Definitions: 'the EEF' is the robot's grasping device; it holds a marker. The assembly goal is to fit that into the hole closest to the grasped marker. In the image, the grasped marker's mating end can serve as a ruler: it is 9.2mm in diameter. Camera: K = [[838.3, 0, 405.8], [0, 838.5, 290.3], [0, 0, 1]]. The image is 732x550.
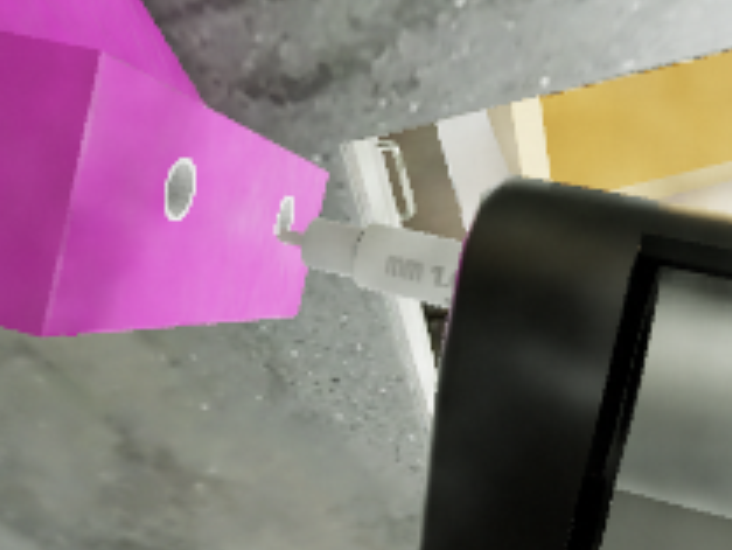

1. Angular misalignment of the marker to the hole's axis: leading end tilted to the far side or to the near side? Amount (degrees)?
Far side, 4°
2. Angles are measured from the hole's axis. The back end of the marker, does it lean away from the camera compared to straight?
No
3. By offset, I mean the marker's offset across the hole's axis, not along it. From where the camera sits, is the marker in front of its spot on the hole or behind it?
in front
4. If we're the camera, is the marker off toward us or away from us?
toward us
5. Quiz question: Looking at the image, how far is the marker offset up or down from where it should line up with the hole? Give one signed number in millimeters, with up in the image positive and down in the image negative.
-4.3 mm
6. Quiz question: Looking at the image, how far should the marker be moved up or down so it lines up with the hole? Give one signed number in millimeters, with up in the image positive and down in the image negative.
+4.3 mm
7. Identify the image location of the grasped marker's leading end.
[277, 234]
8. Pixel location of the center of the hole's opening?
[180, 189]
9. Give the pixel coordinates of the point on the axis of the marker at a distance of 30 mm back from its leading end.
[430, 269]
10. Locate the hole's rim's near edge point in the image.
[167, 186]
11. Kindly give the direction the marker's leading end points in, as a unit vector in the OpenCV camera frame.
[-0.94, -0.23, 0.25]
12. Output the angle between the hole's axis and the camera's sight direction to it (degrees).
64°
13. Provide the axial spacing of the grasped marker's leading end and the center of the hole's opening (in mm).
24.8 mm
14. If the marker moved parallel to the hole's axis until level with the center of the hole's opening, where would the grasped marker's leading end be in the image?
[155, 206]
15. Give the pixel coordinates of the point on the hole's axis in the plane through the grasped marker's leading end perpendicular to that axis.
[296, 215]
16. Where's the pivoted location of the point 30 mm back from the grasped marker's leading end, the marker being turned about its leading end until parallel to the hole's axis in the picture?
[433, 269]
